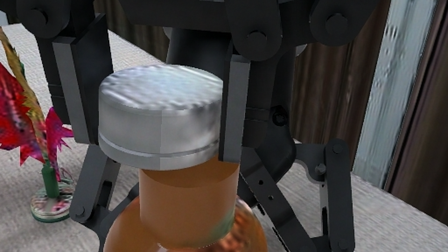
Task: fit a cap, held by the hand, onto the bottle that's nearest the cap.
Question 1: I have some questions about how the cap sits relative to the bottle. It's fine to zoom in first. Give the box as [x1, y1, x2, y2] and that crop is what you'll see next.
[60, 12, 300, 252]
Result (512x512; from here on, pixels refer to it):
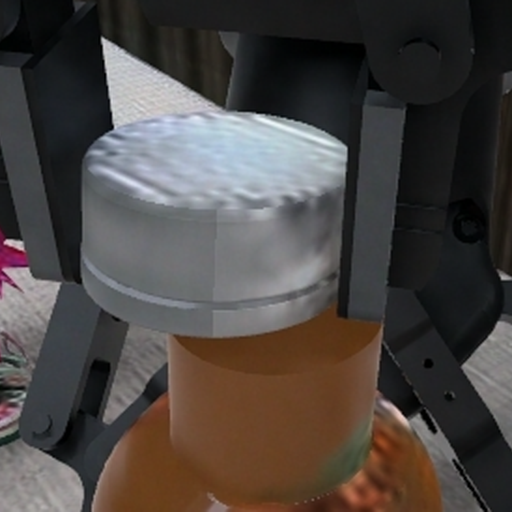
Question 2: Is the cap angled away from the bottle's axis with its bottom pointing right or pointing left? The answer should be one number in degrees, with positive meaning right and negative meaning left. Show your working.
Bottom at [218, 267]
10 mm back along its center line: [219, 208]
If it were straight, that would be at [216, 210]
The difference has a component of 2.5 px right
At about 6.76 px/mm, that's 2.5 / 6.76 = 0.4 mm
Its back end leans asin(0.4 / 10) = 2° that way, so its bottom points left
So: -2
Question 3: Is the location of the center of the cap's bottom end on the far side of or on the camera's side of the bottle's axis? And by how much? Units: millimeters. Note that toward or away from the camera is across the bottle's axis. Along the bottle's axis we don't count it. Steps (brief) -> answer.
Bottom at [218, 267], bottle at [276, 305]
Gap along the axis ≈ 5.8 mm
Pushed straight on, it lands at [220, 297]
Its miss has a component of 9.4 px away from the camera
Scale that way ≈ 3.61 px/mm
Offset = 9.4 / 3.61 = 2.6 mm
So: 2.6 mm to the far side
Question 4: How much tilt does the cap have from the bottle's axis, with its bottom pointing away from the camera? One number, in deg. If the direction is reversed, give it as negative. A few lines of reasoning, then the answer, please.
Bottom at [218, 267]
10 mm back along its center line: [219, 208]
If it were straight, that would be at [216, 210]
The difference has a component of 2.2 px away from the camera
At about 3.21 px/mm, that's 2.2 / 3.21 = 0.7 mm
Its back end leans asin(0.7 / 10) = 4° that way, so its bottom points towards the camera
So: -4
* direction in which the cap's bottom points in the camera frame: [-0.07, 0.89, 0.45]
